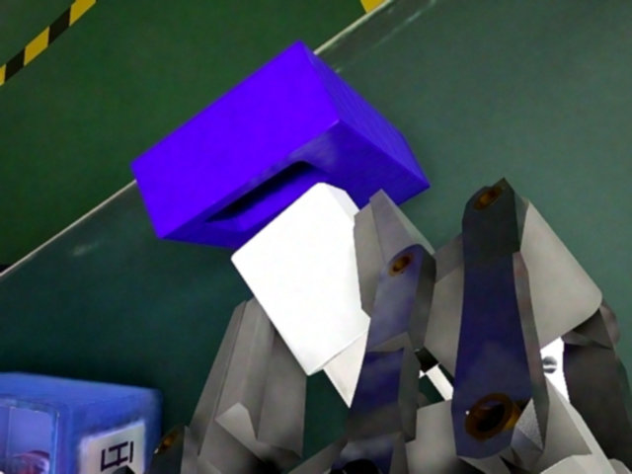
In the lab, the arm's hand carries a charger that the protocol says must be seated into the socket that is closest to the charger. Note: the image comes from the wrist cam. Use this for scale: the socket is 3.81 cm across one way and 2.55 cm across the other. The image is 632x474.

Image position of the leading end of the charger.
(288, 223)
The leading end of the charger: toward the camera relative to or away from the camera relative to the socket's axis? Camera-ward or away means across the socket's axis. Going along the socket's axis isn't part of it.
Away
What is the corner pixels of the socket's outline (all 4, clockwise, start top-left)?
(198, 224), (299, 158), (334, 175), (242, 232)
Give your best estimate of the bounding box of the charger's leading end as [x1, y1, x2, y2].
[226, 179, 346, 259]
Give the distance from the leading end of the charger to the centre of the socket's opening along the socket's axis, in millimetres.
9 mm
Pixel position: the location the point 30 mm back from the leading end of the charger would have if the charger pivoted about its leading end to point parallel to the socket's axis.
(327, 309)
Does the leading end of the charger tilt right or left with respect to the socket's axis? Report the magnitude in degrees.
Left, 10 deg
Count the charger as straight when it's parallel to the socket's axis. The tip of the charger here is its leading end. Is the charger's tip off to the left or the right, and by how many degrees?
The left, 10°
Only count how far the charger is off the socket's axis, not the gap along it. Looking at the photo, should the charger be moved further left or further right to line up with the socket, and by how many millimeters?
Further left, 3 mm
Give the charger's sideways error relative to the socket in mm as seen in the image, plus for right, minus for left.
+3 mm
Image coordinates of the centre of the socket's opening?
(268, 199)
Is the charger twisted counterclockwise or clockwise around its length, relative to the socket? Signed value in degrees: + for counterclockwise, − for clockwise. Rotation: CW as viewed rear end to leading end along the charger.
-1
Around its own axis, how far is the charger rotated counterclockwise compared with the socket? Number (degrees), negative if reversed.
-1
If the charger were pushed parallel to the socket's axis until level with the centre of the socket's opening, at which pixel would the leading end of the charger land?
(277, 198)
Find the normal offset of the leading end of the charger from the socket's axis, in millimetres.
3 mm
